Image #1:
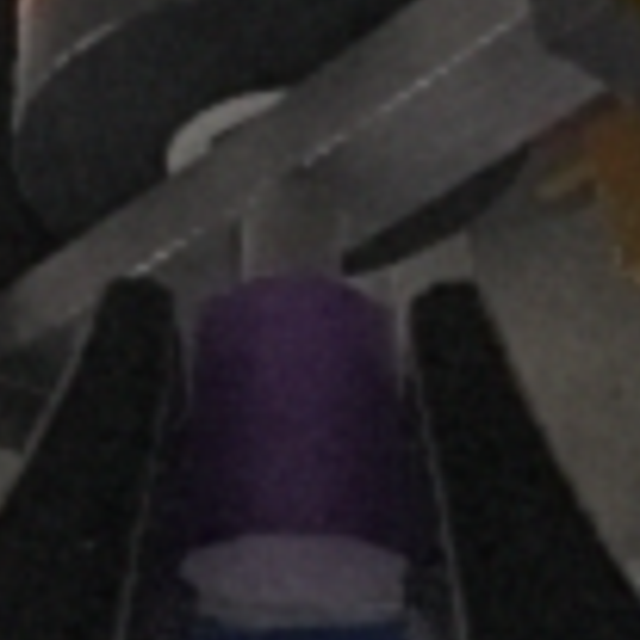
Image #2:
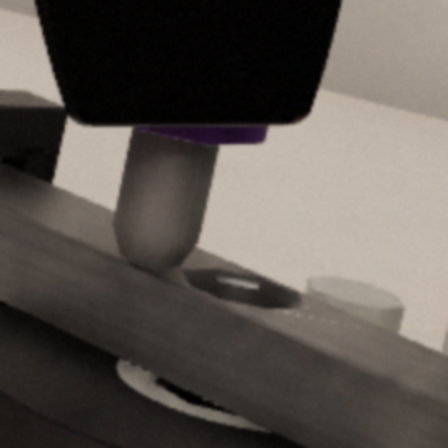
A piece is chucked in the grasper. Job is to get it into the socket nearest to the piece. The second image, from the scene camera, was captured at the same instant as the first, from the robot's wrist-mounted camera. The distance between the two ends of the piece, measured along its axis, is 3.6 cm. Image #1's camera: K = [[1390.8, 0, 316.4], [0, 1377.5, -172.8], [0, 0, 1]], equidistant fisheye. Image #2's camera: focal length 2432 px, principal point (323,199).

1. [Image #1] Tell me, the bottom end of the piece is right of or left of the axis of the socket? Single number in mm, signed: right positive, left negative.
0.8
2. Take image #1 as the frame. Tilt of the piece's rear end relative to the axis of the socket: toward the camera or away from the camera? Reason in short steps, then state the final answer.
If it were straight, the piece would be seen about 56° from end-on
It's seen about 54° from end-on
Its rear end leans 56 - 54 = 2° toward the camera, so its leading end points away from the camera
So: toward
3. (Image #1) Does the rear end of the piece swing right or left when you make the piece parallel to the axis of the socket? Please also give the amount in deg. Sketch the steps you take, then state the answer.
Leading end at (292,190)
30 mm back along its center line: (293,501)
If it were straight, that would be at (329,503)
The difference has a component of 35.2 px left
At about 13.24 px/mm, that's 35.2 / 13.24 = 2.7 mm
Its rear end leans asin(2.7 / 30) = 5° that way, so its leading end points right
So: right, 5 degrees
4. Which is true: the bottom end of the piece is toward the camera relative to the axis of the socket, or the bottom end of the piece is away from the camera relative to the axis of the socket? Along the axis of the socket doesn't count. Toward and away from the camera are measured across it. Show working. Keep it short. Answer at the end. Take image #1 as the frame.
Image #1: leading end at (292,190), socket at (288,235)
Image #2: leading end at (150,258), socket at (242,288)
Let g be the gap along the axis, d the offset away from image #1's camera, and s the offset to the right in image #1
s ≈ 0.8 mm
In image #1 it looks -4.0 mm out along the axis: 0.85 g + 0.53 d = -4.0
In image #2 it looks -8.9 mm across the axis (right is positive): 0.99 d - 0.16 s = -8.9
Solving: g = 0.8 mm, d = -8.9 mm
So: toward
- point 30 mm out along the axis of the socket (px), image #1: (322,531)
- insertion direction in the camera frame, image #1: [-0.10, -0.65, 0.75]
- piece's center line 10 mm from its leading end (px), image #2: (172,157)
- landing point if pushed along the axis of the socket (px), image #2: (148,267)
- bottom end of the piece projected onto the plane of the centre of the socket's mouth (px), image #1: (291,182)
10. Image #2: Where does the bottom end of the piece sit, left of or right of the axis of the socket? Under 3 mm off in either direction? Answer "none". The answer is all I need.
left
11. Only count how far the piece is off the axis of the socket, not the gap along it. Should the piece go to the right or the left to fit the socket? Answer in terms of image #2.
It should go to the right.
